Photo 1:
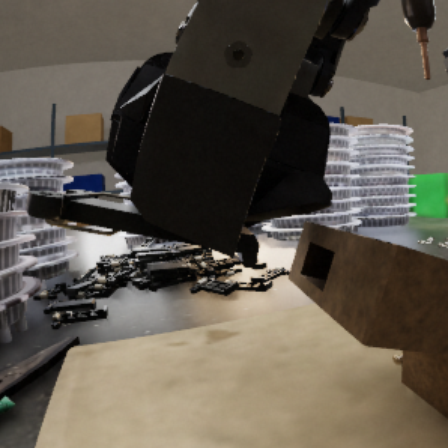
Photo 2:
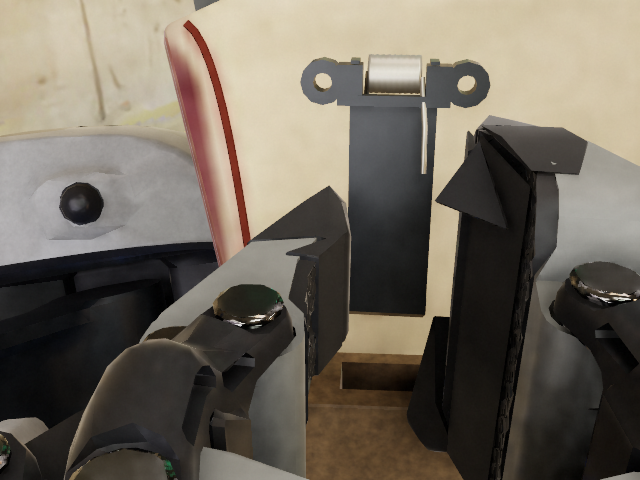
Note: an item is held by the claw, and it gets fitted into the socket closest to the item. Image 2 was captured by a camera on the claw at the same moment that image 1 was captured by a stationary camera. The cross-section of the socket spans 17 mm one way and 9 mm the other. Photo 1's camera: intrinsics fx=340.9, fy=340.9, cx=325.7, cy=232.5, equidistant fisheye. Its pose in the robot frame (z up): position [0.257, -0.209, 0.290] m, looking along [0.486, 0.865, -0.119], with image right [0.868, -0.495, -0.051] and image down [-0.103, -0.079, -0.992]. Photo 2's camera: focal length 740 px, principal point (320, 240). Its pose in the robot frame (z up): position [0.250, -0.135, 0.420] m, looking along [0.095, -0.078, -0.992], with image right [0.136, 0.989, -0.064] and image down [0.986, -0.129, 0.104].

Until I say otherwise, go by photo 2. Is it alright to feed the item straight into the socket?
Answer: Not yet. Tilt the item's back end 5 deg closer to the camera, pivoting on its leading end. Then guide it straight in.

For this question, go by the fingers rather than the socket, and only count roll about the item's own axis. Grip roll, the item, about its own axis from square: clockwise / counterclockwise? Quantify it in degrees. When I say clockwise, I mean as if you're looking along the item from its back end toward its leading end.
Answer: clockwise, 1 deg
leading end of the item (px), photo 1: (253, 246)
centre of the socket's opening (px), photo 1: (315, 264)
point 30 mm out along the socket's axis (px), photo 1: (192, 231)
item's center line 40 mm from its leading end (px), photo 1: (82, 214)
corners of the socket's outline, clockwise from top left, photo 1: (310, 241), (335, 252), (323, 291), (300, 274)
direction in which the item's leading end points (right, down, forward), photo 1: [0.91, 0.18, 0.37]
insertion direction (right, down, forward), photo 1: [0.89, 0.27, 0.38]
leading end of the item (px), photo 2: (385, 311)
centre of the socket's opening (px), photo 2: (382, 376)
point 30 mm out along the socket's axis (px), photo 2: (386, 245)
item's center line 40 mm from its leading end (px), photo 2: (393, 105)
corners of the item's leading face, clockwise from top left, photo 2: (348, 302), (423, 305), (424, 321), (346, 317)
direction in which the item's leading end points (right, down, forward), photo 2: [0.00, 0.93, 0.37]
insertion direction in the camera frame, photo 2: [0.02, 0.89, 0.45]
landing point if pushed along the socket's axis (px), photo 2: (383, 377)
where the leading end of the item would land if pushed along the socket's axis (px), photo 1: (315, 263)
